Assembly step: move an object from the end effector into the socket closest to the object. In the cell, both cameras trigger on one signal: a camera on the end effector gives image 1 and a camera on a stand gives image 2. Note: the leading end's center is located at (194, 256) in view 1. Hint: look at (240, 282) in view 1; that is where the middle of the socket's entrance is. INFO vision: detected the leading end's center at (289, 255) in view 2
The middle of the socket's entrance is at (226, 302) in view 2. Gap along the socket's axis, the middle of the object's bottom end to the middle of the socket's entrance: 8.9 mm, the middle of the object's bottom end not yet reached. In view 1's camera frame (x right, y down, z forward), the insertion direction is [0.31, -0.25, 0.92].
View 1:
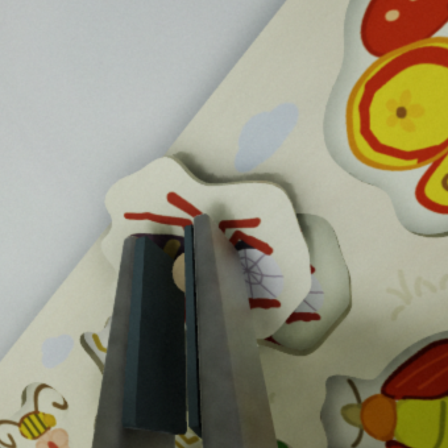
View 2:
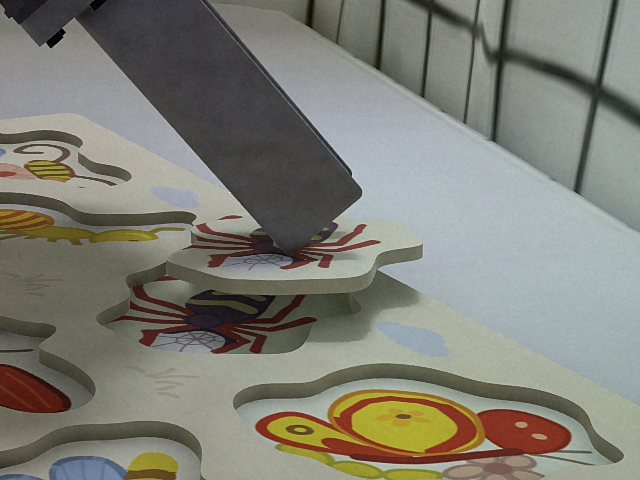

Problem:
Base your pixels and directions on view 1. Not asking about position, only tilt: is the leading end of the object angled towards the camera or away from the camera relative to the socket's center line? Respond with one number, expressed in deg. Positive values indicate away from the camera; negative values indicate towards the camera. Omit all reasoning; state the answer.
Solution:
-4

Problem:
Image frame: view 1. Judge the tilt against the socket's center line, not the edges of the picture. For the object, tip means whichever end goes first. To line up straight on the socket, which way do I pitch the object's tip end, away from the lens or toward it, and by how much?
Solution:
Away from the lens, 4°

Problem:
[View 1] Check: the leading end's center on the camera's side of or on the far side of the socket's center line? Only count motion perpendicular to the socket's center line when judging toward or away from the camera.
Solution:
Camera's side

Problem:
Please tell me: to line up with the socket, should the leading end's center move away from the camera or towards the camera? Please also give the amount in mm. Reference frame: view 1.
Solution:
6.3 mm away

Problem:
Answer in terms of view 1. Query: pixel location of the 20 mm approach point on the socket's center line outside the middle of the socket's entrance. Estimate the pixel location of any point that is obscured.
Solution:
(233, 312)

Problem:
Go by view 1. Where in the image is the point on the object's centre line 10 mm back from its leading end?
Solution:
(185, 270)

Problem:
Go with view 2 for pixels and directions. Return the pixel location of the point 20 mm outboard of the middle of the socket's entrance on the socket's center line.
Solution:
(228, 221)

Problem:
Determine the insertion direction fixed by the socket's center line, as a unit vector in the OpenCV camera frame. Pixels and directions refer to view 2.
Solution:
[-0.05, 0.95, 0.31]

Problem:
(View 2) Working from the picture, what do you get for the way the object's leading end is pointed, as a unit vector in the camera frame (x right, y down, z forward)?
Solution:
[0.00, 0.97, 0.26]

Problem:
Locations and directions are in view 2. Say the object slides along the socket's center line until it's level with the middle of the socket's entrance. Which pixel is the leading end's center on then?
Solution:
(287, 290)

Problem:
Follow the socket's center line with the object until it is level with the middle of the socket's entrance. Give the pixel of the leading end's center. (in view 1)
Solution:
(200, 247)

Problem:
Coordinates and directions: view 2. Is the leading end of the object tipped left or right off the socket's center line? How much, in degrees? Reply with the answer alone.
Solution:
3° right

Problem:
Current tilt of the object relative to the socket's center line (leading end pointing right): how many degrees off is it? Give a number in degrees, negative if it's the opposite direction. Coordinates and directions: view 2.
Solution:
3
